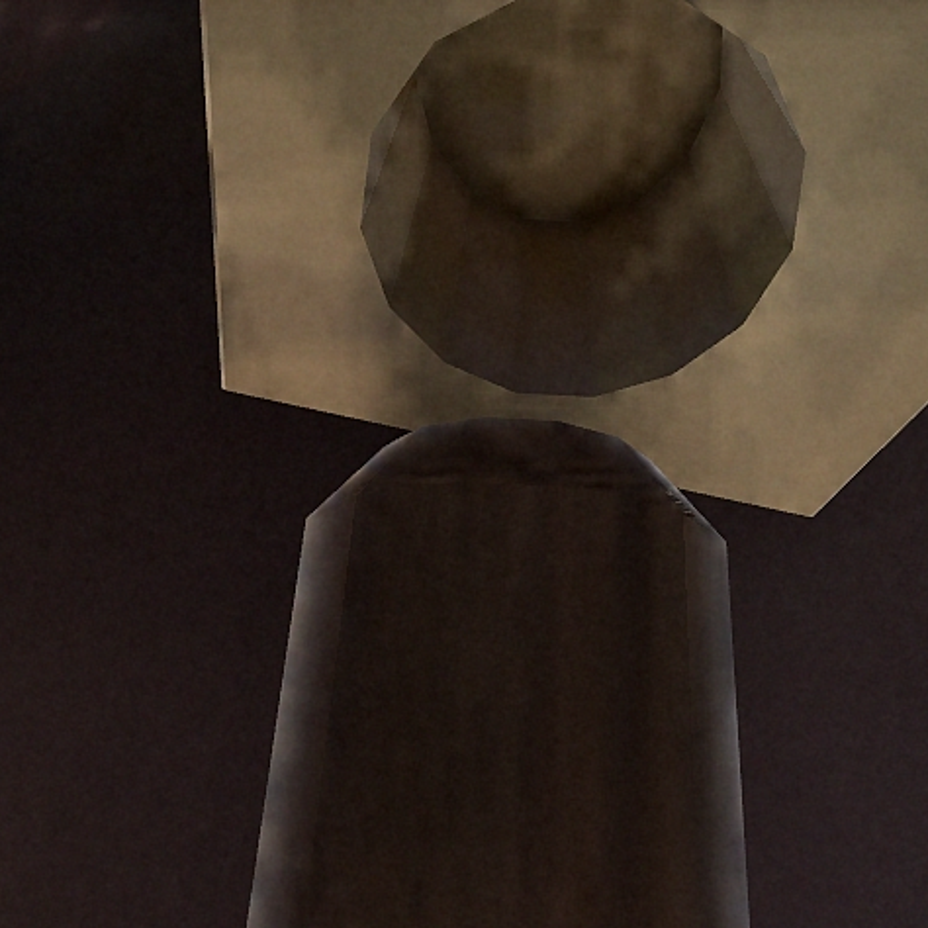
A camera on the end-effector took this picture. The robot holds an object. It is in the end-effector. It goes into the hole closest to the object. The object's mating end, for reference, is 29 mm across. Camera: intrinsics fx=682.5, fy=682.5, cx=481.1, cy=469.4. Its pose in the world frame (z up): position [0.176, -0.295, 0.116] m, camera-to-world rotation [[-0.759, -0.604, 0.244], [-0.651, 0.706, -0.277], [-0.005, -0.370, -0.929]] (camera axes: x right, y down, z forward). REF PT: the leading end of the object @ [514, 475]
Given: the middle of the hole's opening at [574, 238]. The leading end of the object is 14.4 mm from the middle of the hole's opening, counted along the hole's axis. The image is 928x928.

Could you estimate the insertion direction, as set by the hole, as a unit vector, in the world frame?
[0.56, -0.75, -0.34]

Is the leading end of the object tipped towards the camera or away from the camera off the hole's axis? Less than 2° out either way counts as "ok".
Towards

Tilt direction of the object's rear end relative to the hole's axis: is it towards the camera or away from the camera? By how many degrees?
Away, 21°

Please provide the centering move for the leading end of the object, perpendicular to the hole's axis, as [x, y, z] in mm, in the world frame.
[-0.5, -5.1, 10.4]

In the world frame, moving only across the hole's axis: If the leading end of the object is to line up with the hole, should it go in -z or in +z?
+z

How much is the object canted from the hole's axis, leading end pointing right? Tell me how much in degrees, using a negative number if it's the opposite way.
1

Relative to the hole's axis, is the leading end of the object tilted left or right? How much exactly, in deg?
Right, 1°

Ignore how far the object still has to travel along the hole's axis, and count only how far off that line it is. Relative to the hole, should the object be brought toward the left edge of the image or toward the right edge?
It should be brought toward the right edge.

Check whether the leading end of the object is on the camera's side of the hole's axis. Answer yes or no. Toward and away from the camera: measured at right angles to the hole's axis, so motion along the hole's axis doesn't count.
No

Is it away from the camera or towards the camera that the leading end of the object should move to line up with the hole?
Towards

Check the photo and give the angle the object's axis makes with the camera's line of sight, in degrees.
69°

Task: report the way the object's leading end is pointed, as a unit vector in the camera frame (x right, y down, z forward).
[0.06, -0.93, 0.36]

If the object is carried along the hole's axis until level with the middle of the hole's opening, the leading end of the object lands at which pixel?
[519, 352]

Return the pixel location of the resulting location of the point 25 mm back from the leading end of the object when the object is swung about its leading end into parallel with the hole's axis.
[498, 853]

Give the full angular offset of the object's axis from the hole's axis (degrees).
21°
